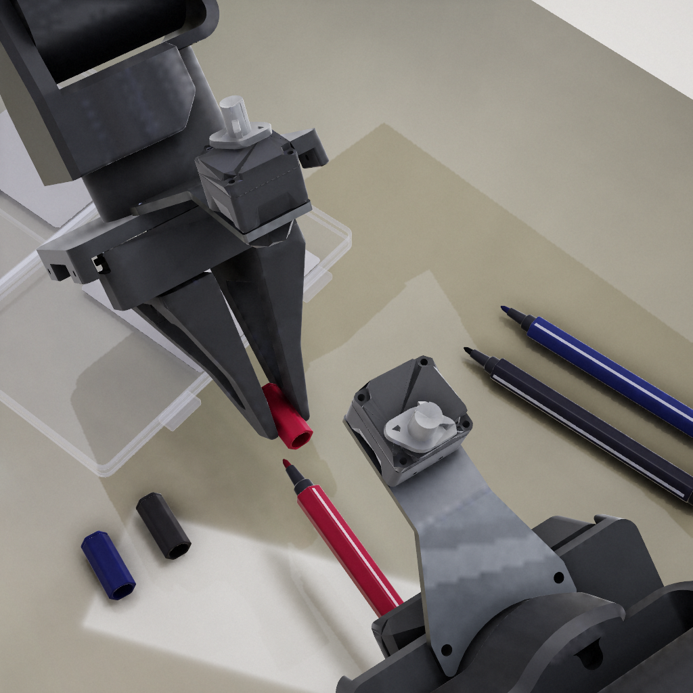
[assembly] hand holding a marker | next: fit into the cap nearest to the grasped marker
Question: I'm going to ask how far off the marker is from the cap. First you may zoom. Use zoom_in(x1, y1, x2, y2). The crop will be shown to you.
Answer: zoom_in(210, 410, 350, 550)
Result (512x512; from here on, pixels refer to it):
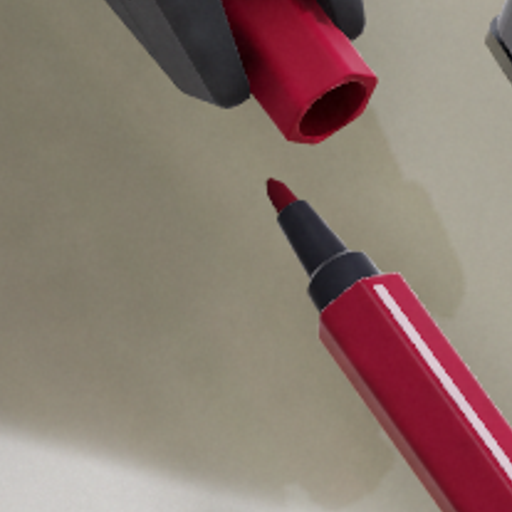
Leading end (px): [268, 178]
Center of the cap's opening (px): [333, 110]
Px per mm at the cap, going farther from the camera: 4.2
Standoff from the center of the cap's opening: 1.4 mm
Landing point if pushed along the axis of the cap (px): [260, 168]
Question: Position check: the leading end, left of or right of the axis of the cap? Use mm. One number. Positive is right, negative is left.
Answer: -9.7
